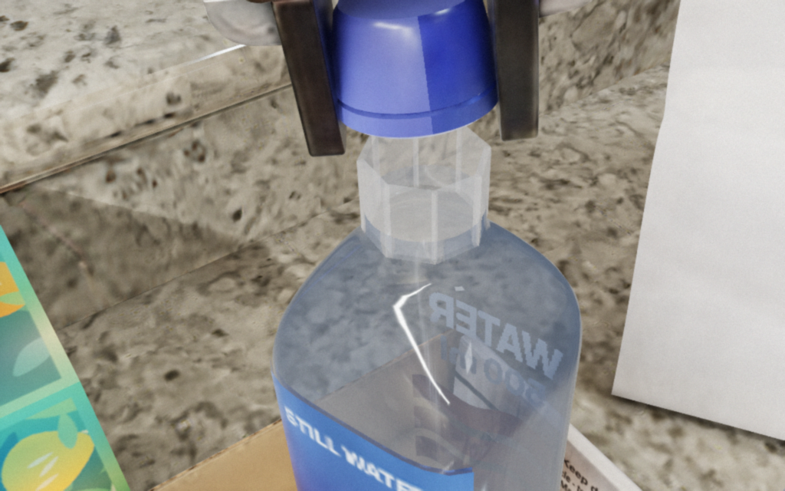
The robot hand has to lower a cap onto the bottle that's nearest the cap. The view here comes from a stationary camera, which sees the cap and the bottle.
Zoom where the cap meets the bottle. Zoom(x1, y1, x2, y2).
zoom(250, 0, 580, 330)
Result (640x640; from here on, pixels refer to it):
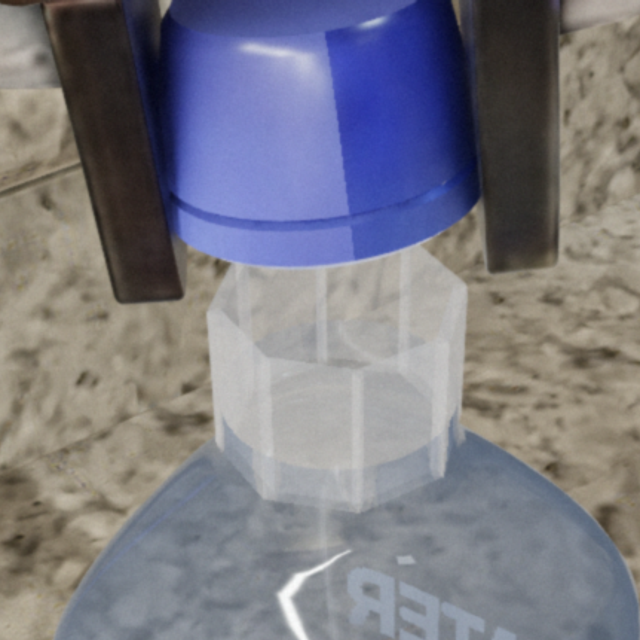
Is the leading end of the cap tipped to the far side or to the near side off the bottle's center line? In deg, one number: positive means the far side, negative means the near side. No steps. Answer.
-7.7
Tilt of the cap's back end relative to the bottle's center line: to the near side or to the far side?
far side
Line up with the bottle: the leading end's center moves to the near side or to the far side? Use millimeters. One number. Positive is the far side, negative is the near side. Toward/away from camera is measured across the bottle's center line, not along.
-7
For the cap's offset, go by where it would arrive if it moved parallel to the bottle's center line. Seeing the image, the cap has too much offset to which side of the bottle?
The left
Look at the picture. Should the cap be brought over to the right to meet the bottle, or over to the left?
right
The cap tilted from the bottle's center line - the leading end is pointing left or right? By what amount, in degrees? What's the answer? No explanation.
5.5° right
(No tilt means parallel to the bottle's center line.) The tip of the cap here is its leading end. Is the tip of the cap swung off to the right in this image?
Yes.
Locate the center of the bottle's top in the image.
(338, 299)
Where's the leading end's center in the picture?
(326, 203)
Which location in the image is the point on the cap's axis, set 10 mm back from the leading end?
(315, 108)
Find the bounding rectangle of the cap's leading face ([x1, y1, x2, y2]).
[171, 140, 483, 276]
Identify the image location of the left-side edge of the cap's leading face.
(171, 219)
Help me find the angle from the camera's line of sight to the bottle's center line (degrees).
54.9
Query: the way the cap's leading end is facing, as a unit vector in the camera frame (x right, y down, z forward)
[0.12, 0.83, 0.55]
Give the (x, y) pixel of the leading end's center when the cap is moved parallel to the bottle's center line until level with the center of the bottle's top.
(327, 257)
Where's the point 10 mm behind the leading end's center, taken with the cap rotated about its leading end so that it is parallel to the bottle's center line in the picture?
(325, 113)
